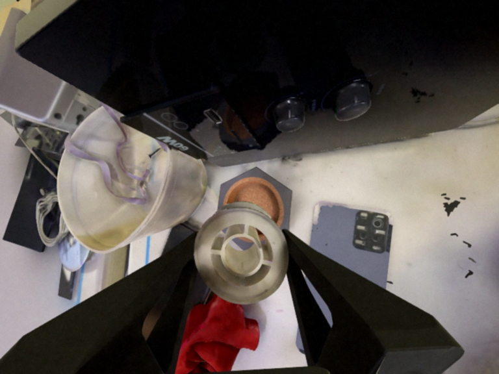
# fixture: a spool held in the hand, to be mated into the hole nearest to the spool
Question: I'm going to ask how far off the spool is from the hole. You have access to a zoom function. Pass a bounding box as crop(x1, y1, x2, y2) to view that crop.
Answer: crop(170, 160, 330, 320)
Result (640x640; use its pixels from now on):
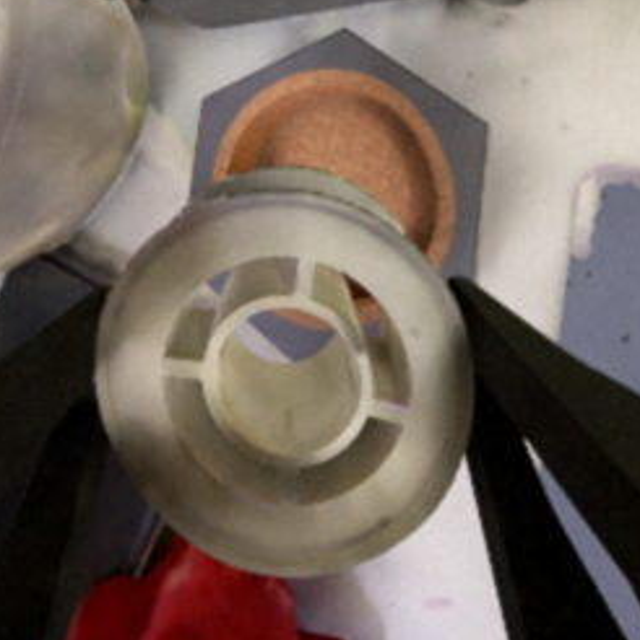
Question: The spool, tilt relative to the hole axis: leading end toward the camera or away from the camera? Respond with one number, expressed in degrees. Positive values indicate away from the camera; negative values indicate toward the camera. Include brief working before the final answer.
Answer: Leading end at (286, 312)
30 mm back along its center line: (284, 372)
If it were straight, that would be at (222, 347)
The difference has a component of 49.2 px toward the camera
At about 6.07 px/mm, that's 49.2 / 6.07 = 8.1 mm
Its rear end leans asin(8.1 / 30) = 16° that way, so its leading end points away from the camera
Answer: 16
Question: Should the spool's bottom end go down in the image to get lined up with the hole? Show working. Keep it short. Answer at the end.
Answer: Leading end at (286, 312), hole at (325, 196)
Gap along the axis ≈ 39.6 mm
Pushed straight in, it lands at (337, 284)
Its miss has a component of 88.2 px down in the image
Scale that way ≈ 3.92 px/mm
Offset = 88.2 / 3.92 = 22.5 mm
Answer: No
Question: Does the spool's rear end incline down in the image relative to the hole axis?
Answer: Yes
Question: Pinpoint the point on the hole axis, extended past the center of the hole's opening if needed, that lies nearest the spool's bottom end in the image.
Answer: (272, 197)
